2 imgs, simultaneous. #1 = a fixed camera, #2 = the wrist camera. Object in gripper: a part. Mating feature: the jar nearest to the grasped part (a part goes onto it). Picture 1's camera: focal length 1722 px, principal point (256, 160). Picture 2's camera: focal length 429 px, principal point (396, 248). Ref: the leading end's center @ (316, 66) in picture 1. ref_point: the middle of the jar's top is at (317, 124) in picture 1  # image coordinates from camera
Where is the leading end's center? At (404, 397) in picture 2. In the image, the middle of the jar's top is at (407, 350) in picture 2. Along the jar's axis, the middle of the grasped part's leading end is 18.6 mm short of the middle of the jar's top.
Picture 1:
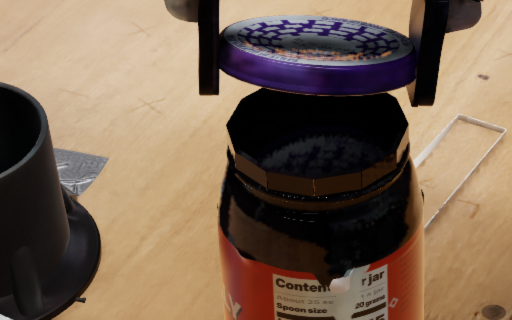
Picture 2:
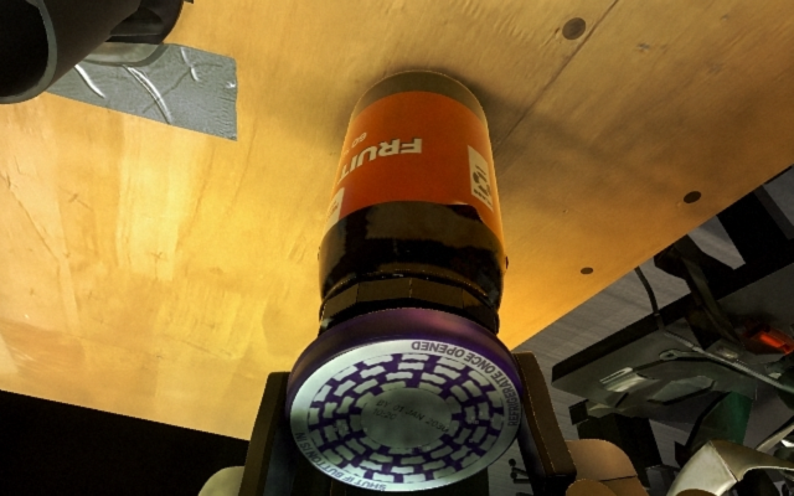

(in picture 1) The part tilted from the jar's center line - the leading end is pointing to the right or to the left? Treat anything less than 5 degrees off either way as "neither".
left
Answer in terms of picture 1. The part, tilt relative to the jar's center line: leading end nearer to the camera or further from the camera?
nearer
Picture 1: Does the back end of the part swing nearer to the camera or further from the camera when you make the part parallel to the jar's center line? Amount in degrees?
18 degrees nearer
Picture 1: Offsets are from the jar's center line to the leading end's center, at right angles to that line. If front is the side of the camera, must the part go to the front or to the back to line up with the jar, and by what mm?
To the front, 6.6 mm.
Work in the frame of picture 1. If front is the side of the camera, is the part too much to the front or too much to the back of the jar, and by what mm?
Too much to the back, 6.6 mm.
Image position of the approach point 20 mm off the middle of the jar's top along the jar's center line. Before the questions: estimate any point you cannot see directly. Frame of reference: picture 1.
(315, 74)
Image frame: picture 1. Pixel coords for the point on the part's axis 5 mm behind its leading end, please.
(317, 51)
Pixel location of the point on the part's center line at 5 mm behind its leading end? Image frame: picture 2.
(405, 412)
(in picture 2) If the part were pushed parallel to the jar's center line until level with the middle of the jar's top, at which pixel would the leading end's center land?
(407, 340)
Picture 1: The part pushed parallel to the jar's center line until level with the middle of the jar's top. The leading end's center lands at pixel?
(318, 112)
